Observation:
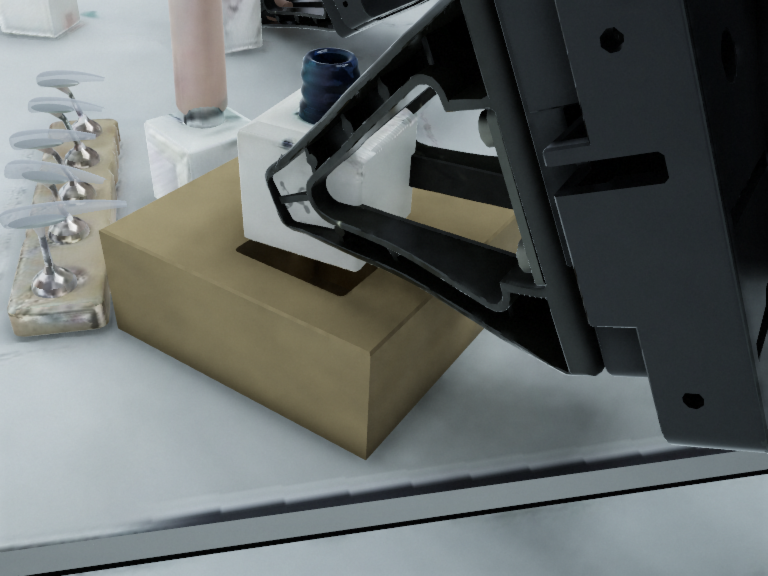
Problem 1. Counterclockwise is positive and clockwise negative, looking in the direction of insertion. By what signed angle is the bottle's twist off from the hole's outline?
+8°
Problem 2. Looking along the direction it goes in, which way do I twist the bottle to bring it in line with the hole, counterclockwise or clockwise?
Twist it 8° clockwise.
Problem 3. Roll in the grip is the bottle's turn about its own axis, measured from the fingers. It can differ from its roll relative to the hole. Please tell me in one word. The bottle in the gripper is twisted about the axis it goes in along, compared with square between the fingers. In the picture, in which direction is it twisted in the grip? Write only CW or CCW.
CCW
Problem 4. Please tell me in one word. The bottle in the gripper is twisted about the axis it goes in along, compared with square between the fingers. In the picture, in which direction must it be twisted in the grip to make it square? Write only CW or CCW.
CW
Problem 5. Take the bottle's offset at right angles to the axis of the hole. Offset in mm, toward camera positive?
-2.4 mm
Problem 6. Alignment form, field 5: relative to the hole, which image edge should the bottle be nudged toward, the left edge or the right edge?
Left edge
